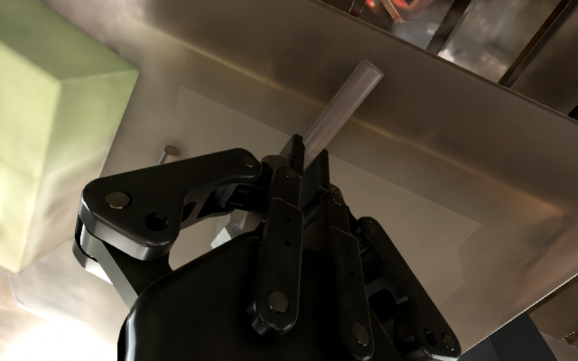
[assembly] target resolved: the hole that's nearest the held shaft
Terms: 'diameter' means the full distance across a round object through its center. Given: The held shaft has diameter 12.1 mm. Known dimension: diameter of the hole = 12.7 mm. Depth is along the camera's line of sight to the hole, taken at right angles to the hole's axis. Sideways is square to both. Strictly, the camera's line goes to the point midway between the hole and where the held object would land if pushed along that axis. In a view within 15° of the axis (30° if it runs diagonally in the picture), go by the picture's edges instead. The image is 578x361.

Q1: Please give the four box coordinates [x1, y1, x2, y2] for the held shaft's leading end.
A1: [239, 220, 254, 235]

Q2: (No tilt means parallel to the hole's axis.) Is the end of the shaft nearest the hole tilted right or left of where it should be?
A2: right

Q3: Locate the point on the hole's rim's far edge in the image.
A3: (243, 226)

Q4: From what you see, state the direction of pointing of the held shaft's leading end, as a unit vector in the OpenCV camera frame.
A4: [-0.54, 0.67, 0.51]

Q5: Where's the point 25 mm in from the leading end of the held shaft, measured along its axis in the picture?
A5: (265, 204)

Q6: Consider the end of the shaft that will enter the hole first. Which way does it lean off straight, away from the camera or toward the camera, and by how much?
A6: Away from the camera, 2.3°

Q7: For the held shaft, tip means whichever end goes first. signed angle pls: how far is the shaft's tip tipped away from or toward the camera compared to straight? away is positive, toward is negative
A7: +2.3°

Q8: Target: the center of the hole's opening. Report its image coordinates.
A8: (239, 230)

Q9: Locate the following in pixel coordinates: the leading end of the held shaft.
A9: (247, 227)

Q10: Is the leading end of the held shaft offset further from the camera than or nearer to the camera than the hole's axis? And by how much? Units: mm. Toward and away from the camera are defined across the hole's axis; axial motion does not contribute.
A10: 0.3 mm nearer

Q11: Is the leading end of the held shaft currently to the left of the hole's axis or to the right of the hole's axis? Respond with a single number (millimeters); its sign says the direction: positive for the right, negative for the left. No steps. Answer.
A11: 2.5

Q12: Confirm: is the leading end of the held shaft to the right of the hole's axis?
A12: yes

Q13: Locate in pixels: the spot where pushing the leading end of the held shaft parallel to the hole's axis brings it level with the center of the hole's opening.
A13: (241, 233)

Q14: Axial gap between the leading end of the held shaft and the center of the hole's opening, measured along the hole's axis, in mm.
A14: 7.0 mm
